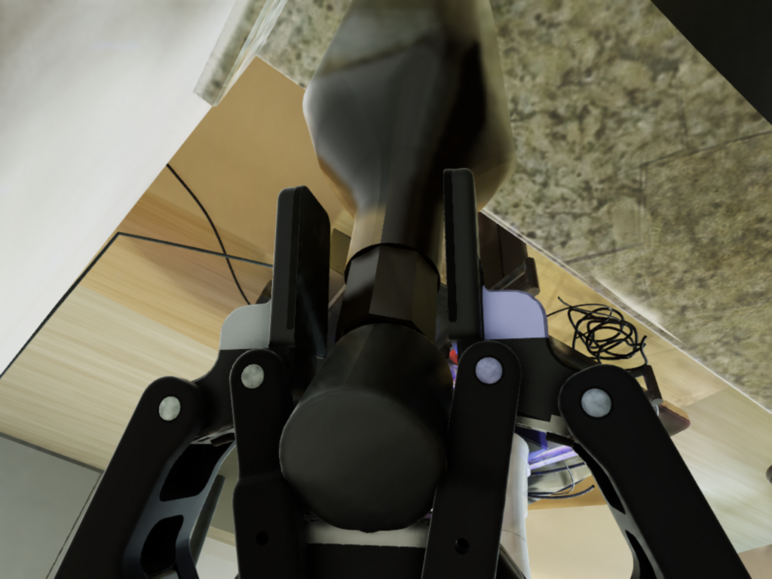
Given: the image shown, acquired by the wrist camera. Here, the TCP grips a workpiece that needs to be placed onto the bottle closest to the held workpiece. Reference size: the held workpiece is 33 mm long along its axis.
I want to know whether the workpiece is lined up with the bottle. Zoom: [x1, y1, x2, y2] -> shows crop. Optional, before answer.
[260, 220, 580, 540]
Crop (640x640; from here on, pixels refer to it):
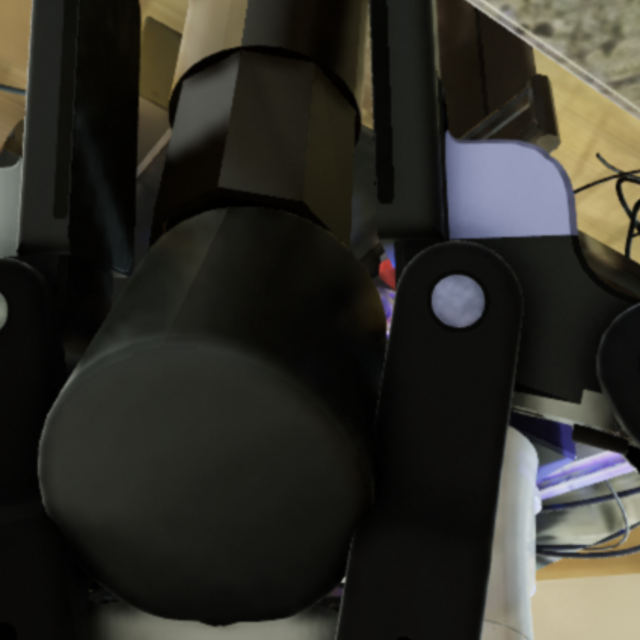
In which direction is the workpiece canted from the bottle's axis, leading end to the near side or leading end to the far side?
Far side
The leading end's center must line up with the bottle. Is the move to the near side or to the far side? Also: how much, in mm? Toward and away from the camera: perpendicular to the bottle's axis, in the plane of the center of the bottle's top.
2 mm to the near side
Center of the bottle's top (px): (245, 259)
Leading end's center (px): (256, 322)
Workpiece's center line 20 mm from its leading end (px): (224, 418)
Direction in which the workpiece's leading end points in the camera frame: [0.16, -0.32, 0.93]
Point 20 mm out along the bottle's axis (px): (226, 400)
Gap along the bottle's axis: 8 mm
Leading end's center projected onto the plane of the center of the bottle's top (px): (262, 272)
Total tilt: 24 degrees
